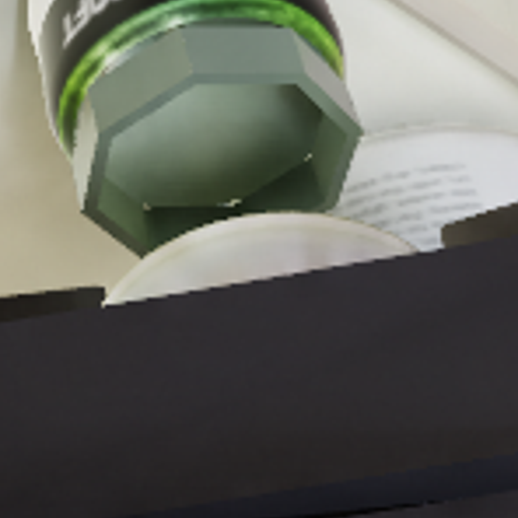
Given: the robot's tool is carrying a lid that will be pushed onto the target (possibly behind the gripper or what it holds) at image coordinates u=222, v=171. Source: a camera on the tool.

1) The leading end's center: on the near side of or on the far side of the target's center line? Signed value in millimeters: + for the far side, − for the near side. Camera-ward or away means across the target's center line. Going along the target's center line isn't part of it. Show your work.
Leading end at (277, 350), target at (222, 171)
Gap along the axis ≈ 21.6 mm
Pushed straight on, it lands at (225, 168)
Its miss has a component of 1.8 px to the near side
Scale that way ≈ 7.02 px/mm
Offset = 1.8 / 7.02 = 0.3 mm
Answer: -0.3
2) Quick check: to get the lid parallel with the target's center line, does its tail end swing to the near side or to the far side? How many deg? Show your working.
If it were straight, the lid would be seen about 55° from end-on
It's seen about 47° from end-on
Its tail end leans 55 - 47 = 8° to the near side, so its leading end points to the far side
Answer: far side, 8°
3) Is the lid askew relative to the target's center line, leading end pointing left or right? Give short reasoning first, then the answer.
Leading end at (277, 350)
10 mm back along its center line: (287, 440)
If it were straight, that would be at (305, 447)
The difference has a component of 16.3 px left
At about 12.24 px/mm, that's 16.3 / 12.24 = 1.3 mm
Its tail end leans asin(1.3 / 10) = 7° that way, so its leading end points right
Answer: right
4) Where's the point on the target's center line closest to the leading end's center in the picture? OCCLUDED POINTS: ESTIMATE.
(274, 353)
